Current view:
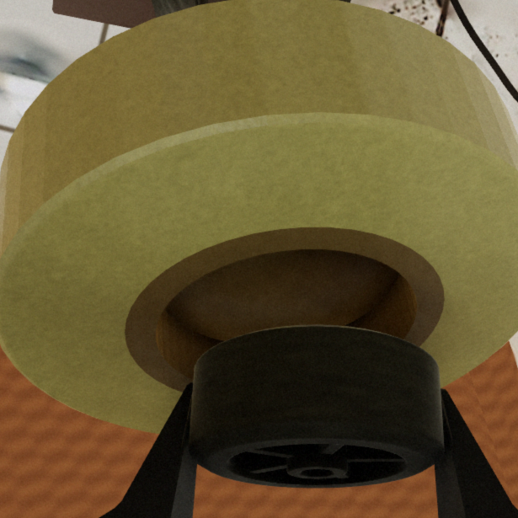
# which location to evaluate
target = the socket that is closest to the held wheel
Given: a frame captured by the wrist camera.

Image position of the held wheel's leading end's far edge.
[323, 398]
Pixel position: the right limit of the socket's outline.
[416, 311]
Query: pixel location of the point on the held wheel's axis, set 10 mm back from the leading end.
[317, 419]
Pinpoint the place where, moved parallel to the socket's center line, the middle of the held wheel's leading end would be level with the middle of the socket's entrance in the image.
[311, 328]
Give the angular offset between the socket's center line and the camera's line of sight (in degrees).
59°
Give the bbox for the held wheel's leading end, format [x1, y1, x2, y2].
[205, 315, 428, 398]
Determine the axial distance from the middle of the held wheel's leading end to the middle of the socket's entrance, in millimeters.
7.1 mm
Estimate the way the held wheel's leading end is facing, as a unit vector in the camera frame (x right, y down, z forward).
[-0.01, -0.94, 0.35]
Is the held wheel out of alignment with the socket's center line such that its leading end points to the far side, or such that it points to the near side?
Near side
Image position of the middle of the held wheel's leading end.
[317, 363]
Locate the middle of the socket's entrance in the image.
[289, 332]
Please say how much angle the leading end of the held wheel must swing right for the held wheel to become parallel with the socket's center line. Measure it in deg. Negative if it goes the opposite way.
-9
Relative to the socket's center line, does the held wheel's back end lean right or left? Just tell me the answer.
Left
